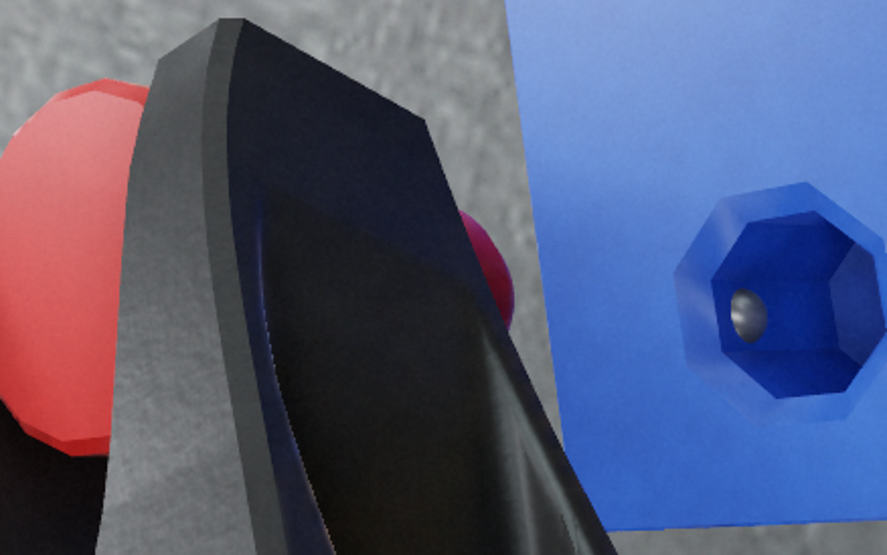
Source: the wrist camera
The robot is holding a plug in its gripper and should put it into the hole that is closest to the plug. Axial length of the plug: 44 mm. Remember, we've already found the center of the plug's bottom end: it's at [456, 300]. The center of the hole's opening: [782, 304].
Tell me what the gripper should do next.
Tilt the plug's back end 3.3 degrees down in the image and 4.0 degrees farther from the camera, pivoting on its leading end. Shift the plug 9.5 mm closer to the camera. Then push it straight in.

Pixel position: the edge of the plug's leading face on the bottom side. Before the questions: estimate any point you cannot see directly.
[455, 380]

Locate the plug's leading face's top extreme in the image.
[456, 222]

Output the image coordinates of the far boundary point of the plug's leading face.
[393, 300]

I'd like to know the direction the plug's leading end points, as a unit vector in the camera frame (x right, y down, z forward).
[0.73, 0.14, 0.67]

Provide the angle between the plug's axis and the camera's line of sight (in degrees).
36.2

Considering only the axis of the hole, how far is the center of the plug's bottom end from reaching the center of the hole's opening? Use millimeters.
35.6 mm

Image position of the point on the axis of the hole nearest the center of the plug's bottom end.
[546, 305]

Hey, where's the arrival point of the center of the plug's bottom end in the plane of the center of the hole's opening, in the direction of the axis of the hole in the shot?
[693, 300]

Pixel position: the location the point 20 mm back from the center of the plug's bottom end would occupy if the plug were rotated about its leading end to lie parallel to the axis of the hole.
[290, 300]

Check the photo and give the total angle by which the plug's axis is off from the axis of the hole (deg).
5.2
